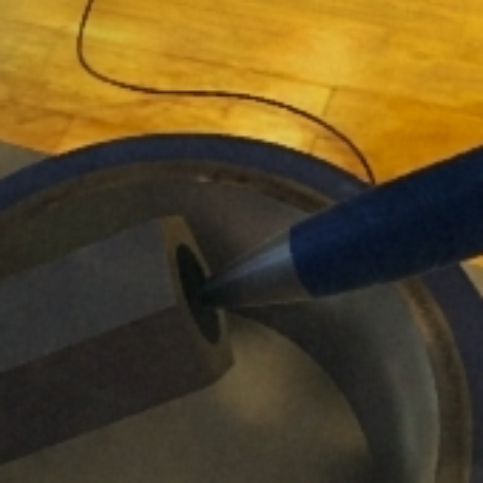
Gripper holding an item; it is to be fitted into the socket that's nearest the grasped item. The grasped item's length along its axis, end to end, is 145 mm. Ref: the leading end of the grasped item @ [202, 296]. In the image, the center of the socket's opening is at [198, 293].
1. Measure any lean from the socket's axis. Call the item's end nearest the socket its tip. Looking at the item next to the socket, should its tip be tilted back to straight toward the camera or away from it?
Its tip should be tilted back toward the camera.

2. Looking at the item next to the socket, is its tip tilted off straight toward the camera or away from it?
Its tip is tilted off away from the camera.

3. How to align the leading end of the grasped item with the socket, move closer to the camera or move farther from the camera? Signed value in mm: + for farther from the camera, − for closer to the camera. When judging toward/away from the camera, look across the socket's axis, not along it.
2

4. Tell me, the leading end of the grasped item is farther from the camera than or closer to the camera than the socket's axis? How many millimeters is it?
2 mm closer

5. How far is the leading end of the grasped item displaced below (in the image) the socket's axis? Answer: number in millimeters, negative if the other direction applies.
0
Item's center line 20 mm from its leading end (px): [355, 244]
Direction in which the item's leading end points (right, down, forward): [-0.86, 0.39, 0.34]

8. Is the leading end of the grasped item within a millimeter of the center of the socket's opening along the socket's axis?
Yes
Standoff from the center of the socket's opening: 1 mm
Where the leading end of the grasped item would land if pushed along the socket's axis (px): [196, 298]
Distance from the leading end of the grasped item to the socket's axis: 2 mm
